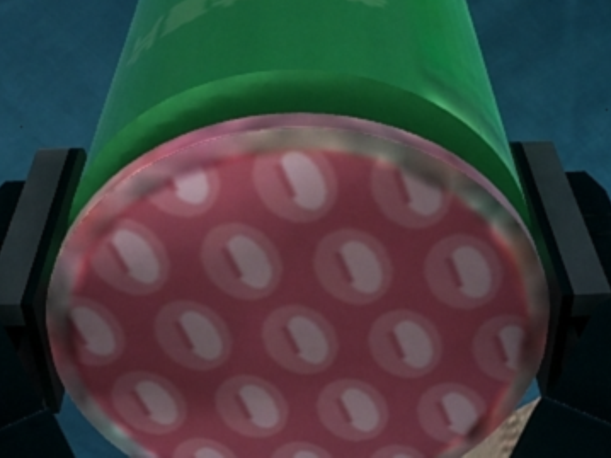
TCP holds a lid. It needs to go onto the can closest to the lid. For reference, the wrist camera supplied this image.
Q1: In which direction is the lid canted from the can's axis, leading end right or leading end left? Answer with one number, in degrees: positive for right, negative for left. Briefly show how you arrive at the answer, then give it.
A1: Leading end at [299, 321]
10 mm back along its center line: [299, 372]
If it were straight, that would be at [298, 374]
The difference has a component of 1.7 px right
At about 7.42 px/mm, that's 1.7 / 7.42 = 0.2 mm
Its rear end leans asin(0.2 / 10) = 1° that way, so its leading end points left
Final answer: -1
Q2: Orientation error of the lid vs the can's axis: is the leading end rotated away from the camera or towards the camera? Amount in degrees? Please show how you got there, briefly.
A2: If it were straight, the lid would be seen about 45° from end-on
It's seen about 42° from end-on
Its rear end leans 45 - 42 = 3° towards the camera, so its leading end points away from the camera
Final answer: away, 3°
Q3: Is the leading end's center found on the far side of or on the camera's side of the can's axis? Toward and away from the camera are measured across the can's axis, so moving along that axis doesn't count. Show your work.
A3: Leading end at [299, 321], can at [300, 268]
Gap along the axis ≈ 8.0 mm
Pushed straight on, it lands at [301, 282]
Its miss has a component of 14.7 px away from the camera
Scale that way ≈ 4.99 px/mm
Offset = 14.7 / 4.99 = 2.9 mm
Final answer: far side
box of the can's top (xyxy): [68, 69, 532, 420]
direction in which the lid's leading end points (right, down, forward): [-0.03, -0.53, 0.85]
